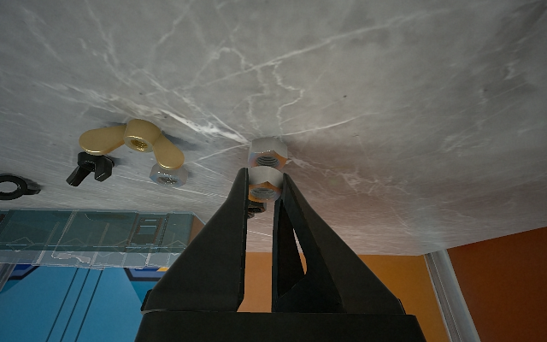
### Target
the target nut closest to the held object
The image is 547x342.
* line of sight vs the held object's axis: 59°

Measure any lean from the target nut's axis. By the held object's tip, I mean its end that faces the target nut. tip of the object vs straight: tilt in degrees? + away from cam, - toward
+4°

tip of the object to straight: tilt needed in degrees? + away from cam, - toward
-4°
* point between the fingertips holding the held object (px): (263, 178)
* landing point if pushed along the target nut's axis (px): (264, 160)
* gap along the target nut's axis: 11 mm
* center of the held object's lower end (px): (263, 176)

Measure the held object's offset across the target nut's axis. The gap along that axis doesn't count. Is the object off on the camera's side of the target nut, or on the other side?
the camera's side

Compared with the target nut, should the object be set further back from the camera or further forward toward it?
Further back
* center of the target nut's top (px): (267, 162)
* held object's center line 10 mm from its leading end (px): (262, 191)

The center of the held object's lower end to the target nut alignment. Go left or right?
right

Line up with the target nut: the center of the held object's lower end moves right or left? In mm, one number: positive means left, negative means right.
-2
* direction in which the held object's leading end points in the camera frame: [0.02, -0.84, 0.55]
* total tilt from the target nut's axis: 4°
